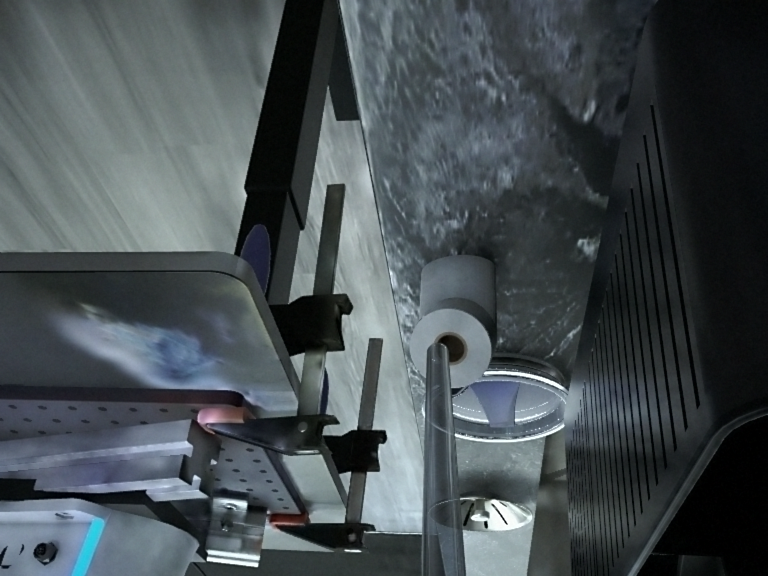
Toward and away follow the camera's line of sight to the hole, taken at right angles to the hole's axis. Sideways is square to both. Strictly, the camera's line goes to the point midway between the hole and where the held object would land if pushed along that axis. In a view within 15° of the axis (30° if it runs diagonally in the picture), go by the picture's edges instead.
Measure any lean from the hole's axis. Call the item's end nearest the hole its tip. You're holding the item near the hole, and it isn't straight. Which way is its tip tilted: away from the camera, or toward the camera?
away
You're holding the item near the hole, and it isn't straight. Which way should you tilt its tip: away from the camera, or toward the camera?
toward
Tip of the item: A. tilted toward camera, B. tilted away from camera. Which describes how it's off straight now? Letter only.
B
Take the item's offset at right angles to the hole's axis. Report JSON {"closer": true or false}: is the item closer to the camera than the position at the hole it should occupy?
{"closer": false}
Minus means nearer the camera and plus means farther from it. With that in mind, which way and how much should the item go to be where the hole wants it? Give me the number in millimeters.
-2.2 mm
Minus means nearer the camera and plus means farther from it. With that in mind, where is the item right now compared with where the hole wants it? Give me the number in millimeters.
+2.2 mm
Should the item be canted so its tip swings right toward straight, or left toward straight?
Right
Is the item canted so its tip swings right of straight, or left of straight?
Left
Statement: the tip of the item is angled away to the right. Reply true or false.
false
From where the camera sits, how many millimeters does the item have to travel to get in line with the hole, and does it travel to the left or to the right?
3.6 mm, to the right
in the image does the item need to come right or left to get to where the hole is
right
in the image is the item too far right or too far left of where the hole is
too far left
